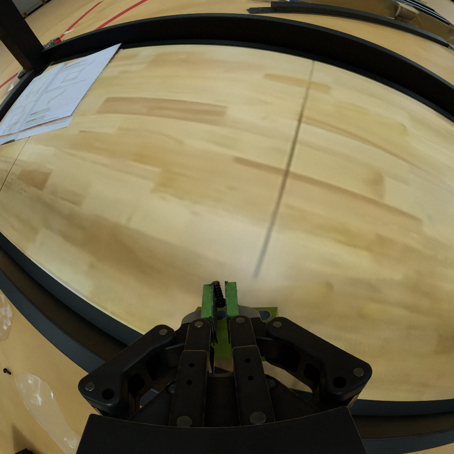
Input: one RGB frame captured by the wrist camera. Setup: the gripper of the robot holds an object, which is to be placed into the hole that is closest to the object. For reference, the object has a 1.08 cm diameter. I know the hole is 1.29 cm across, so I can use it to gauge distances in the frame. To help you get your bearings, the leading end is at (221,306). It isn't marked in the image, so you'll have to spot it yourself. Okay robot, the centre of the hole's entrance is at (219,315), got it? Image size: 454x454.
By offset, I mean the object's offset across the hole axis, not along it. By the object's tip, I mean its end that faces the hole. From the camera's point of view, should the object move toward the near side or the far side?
Toward the far side.

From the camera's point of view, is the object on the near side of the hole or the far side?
The near side.

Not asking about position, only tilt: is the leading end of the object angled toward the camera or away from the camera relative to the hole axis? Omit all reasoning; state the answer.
toward

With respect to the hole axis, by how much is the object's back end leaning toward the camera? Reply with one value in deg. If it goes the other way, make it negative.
-6

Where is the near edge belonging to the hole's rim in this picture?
(220,320)

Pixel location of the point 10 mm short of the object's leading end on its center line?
(218,294)

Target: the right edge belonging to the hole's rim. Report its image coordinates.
(227,313)

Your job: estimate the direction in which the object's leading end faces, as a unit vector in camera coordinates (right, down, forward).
[0.23, 0.96, 0.15]

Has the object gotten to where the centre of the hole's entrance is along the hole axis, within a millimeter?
no

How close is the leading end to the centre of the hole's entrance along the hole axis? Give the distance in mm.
11.4 mm

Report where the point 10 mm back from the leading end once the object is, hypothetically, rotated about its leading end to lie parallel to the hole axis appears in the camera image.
(218,294)

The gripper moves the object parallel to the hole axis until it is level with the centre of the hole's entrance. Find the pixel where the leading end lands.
(225,318)
